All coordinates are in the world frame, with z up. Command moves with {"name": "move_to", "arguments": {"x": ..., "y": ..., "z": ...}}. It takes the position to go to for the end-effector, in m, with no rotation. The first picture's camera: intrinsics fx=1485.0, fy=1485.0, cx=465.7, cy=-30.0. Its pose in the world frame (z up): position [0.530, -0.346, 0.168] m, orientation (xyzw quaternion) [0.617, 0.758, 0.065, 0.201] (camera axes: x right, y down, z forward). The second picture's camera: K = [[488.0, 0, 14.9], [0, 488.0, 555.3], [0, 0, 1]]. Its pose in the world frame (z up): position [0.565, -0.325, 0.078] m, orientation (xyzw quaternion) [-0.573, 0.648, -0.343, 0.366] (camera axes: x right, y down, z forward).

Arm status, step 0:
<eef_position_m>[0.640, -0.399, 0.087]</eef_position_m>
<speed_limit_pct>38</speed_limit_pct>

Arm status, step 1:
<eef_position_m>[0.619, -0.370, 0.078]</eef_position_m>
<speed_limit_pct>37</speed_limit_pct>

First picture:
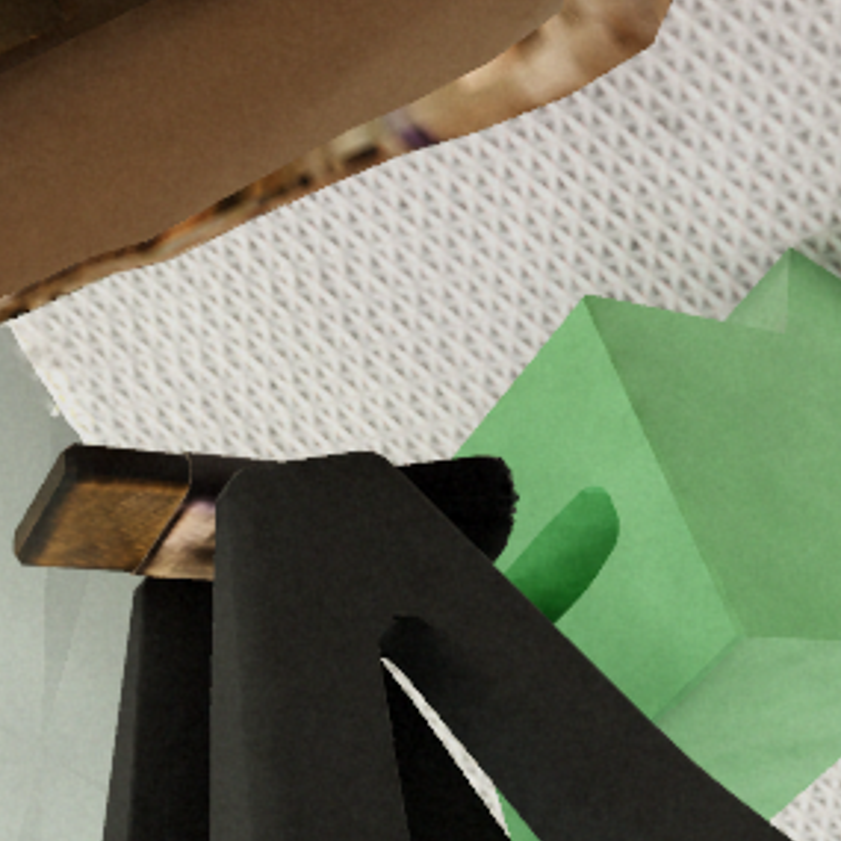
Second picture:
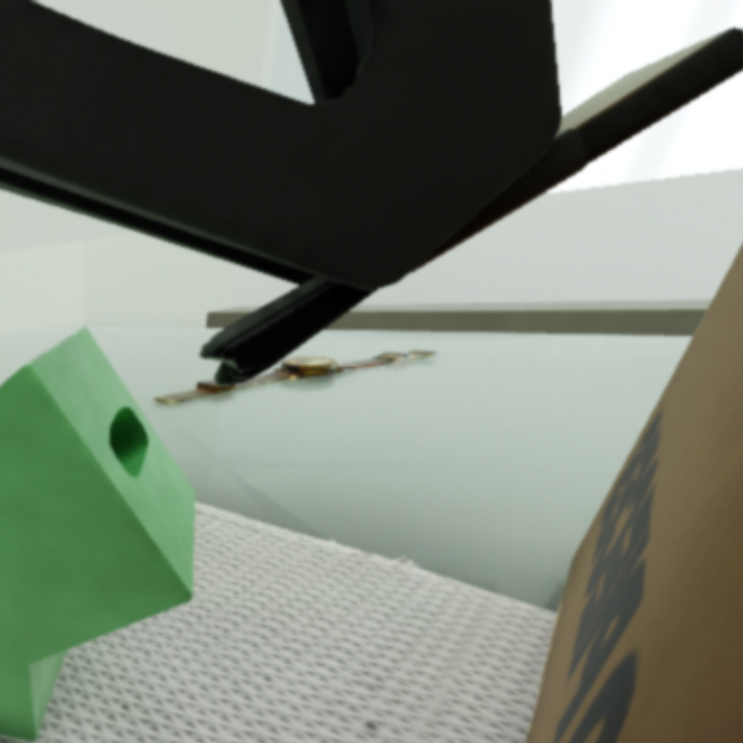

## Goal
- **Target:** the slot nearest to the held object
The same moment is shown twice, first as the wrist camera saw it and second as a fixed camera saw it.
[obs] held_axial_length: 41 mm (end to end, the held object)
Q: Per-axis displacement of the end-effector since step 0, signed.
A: [-0.021, 0.029, -0.009]
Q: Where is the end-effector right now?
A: [0.619, -0.370, 0.078]
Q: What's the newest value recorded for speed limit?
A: 37%
